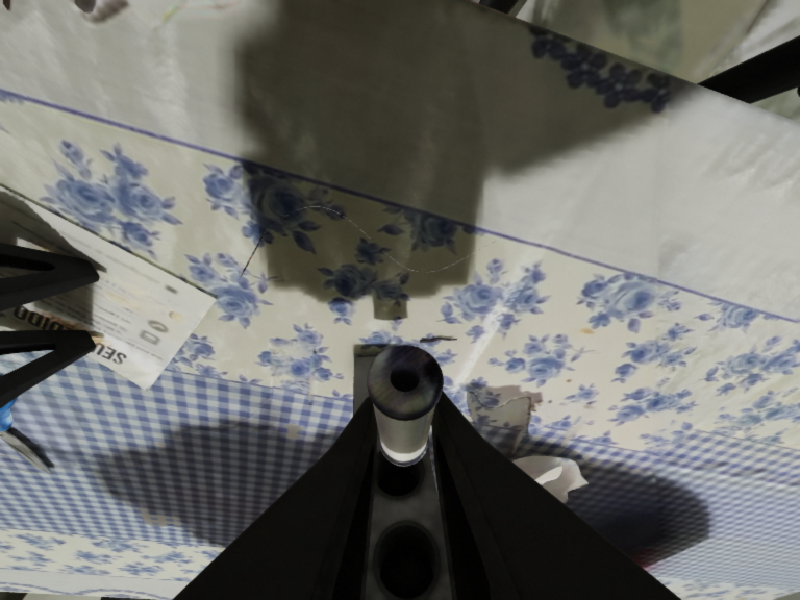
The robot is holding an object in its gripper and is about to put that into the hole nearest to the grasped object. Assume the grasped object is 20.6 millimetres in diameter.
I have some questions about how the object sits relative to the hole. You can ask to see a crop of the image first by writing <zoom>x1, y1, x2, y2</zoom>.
<zoom>270, 280, 540, 550</zoom>
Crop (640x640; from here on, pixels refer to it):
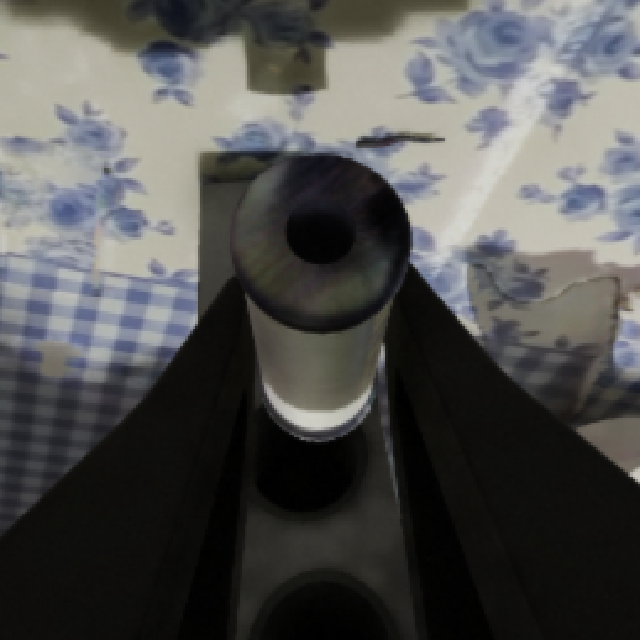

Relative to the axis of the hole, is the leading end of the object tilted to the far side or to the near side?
far side

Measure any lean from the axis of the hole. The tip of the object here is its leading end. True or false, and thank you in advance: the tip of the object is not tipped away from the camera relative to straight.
False

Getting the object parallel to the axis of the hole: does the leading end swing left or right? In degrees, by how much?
0 degrees

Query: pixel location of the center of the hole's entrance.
[302, 451]

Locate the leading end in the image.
[317, 376]

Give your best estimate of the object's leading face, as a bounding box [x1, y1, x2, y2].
[258, 316, 376, 442]

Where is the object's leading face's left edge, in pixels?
[258, 377]

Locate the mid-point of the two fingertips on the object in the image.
[318, 298]

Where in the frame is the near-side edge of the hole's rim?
[303, 512]

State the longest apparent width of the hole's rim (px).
114

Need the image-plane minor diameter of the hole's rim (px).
111

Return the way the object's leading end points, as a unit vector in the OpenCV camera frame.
[0.00, 0.63, 0.78]

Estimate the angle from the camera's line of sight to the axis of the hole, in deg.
27

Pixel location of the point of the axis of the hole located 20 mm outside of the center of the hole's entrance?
[301, 392]

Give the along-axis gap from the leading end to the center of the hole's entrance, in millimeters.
24.0

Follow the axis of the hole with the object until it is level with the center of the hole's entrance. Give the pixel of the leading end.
[318, 447]
